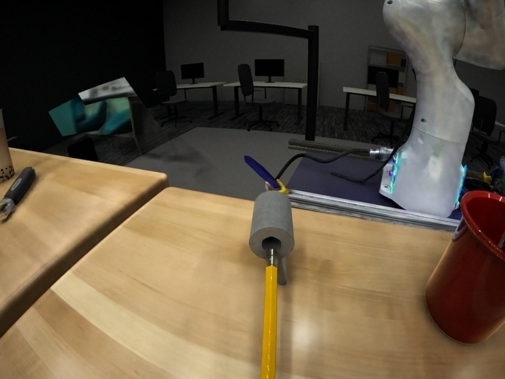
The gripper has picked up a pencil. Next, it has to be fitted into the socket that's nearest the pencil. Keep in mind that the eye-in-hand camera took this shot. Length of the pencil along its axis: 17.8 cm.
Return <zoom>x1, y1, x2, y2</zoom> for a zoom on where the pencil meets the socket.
<zoom>230, 200, 330, 300</zoom>
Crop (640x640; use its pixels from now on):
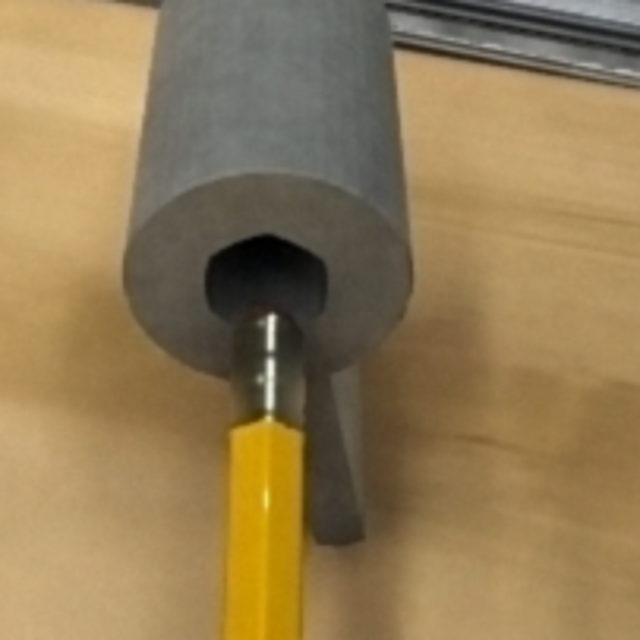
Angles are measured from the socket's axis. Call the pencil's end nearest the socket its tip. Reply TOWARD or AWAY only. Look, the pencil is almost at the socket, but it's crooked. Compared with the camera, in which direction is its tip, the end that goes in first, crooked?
TOWARD
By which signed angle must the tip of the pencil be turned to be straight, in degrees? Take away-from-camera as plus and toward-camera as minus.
+8°
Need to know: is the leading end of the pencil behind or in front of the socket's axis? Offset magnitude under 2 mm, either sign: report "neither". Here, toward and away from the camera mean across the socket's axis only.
behind
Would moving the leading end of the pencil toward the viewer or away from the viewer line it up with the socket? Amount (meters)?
0.0033 m toward
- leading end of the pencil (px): (268, 322)
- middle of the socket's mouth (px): (267, 285)
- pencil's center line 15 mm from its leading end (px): (265, 444)
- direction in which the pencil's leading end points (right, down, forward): [0.07, -0.60, 0.80]
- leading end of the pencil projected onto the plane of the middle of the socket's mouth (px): (268, 309)
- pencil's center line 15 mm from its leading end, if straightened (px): (264, 430)
